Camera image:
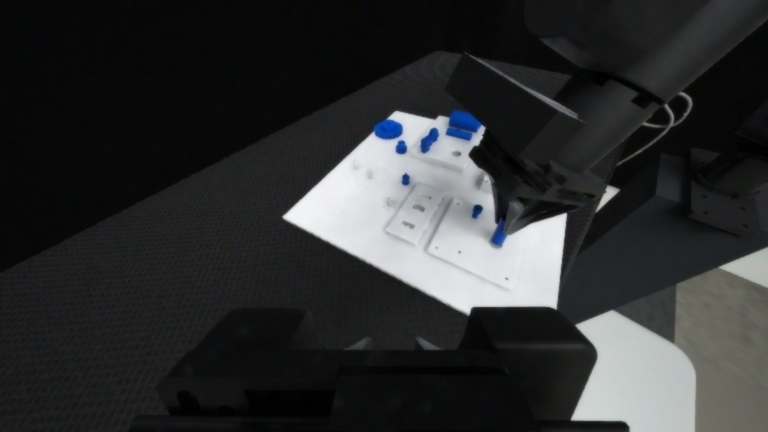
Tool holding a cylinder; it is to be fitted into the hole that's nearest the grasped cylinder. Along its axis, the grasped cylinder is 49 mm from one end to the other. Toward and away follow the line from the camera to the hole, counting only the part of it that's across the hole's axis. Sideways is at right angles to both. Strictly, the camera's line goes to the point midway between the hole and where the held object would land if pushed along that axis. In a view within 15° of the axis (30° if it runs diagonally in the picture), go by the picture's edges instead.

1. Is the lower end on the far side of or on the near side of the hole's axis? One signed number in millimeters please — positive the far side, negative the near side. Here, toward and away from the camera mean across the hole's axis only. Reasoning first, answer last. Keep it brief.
Lower end at (497, 240), hole at (495, 242)
Gap along the axis ≈ 5.0 mm
Pushed straight in, it lands at (495, 242)
Its miss has a component of 0.4 px to the far side
Scale that way ≈ 0.58 px/mm
Offset = 0.4 / 0.58 = 0.7 mm
Answer: 0.7
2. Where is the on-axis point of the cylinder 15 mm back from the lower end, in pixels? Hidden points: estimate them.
(500, 234)
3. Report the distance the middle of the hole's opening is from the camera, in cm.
34.1 cm
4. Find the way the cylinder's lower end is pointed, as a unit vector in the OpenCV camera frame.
[0.12, 0.61, 0.78]
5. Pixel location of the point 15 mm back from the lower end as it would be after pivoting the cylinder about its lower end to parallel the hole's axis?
(501, 234)
